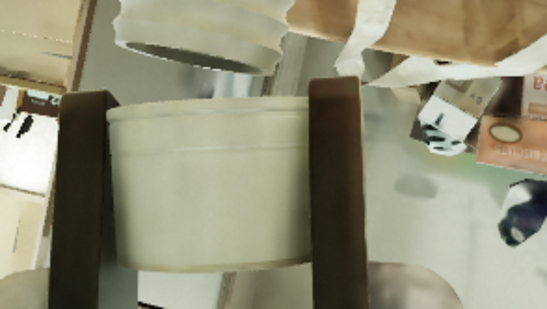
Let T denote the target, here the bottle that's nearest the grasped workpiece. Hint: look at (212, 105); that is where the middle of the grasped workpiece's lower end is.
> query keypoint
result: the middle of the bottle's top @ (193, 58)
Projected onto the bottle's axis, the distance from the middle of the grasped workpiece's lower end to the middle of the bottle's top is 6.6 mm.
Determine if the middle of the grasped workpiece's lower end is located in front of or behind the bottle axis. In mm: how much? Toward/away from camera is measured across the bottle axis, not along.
Hard to tell from this view: somewhere between 11.0 mm in front and 2.0 mm behind. I'd look again from closer, or from another side.
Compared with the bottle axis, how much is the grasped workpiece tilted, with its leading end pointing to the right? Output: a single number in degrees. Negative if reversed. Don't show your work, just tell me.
-14
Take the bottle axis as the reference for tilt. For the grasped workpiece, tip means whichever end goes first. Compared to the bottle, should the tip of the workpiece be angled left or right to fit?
Right.
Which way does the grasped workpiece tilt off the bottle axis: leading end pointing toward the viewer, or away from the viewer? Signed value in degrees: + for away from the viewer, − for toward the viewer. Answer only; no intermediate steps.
1
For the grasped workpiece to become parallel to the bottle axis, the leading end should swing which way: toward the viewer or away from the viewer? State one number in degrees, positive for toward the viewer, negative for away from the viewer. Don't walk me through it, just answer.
1
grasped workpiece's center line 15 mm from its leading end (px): (217, 205)
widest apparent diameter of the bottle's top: 163 px
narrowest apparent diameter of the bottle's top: 15 px
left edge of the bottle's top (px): (113, 42)
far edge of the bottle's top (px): (193, 65)
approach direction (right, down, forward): [0.20, -0.98, 0.00]
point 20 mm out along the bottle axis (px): (167, 185)
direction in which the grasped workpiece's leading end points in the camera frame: [-0.05, -1.00, 0.03]
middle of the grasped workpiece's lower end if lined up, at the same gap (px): (185, 100)
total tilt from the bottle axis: 14°
